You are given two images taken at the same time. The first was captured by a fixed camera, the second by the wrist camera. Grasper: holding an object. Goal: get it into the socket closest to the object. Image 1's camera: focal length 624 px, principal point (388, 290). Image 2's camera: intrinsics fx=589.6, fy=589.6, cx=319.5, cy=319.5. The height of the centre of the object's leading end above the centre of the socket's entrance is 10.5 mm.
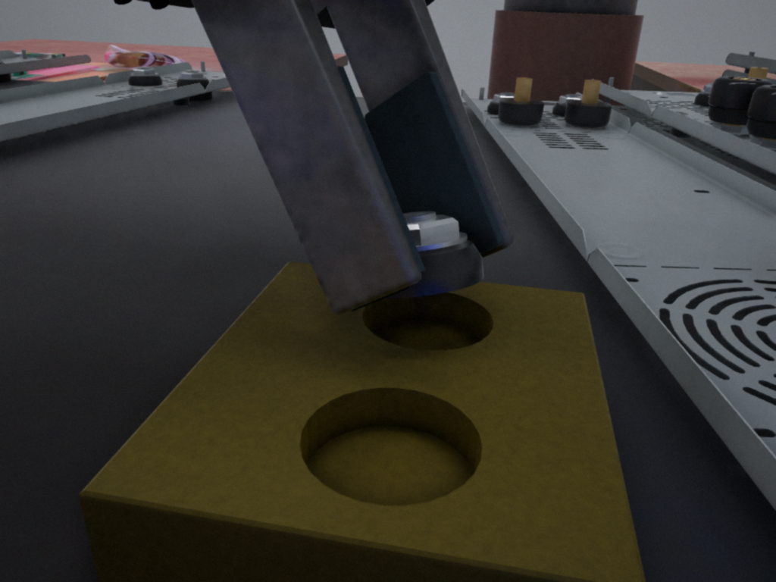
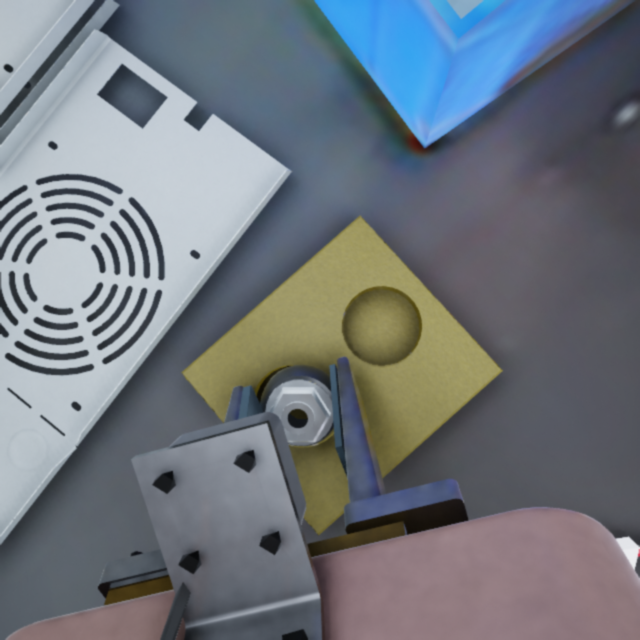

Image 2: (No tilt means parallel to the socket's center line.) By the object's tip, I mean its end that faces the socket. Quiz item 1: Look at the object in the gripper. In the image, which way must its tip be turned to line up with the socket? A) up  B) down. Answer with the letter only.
B

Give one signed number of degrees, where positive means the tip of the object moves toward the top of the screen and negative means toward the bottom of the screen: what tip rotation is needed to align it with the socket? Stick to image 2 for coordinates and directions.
-15.7

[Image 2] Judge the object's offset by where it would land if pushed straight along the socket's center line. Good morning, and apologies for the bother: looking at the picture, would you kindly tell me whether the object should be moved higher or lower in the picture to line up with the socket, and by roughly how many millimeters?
Lower, by 1.0 mm

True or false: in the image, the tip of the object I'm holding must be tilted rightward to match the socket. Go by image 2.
False

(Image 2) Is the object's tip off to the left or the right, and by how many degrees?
The right, 1.7°
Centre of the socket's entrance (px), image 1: (427, 317)
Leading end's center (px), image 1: (416, 282)
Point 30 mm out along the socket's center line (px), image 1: (435, 192)
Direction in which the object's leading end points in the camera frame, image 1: [0.11, 0.97, 0.20]
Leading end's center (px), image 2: (302, 404)
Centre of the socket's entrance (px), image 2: (291, 405)
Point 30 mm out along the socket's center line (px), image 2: (282, 410)
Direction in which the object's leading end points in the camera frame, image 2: [0.08, -0.18, 0.98]
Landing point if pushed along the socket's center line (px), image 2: (304, 402)
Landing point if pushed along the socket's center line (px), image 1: (414, 324)

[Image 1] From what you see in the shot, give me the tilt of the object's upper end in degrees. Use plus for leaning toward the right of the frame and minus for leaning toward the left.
-9.2°

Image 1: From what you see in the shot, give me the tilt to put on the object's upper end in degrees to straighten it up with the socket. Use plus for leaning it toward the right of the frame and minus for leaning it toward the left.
9.2°

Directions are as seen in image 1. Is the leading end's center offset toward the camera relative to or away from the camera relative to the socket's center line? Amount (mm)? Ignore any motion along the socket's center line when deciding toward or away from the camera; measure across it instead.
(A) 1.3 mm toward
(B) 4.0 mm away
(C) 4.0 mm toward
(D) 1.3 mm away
C

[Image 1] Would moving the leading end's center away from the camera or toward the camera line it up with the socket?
Away
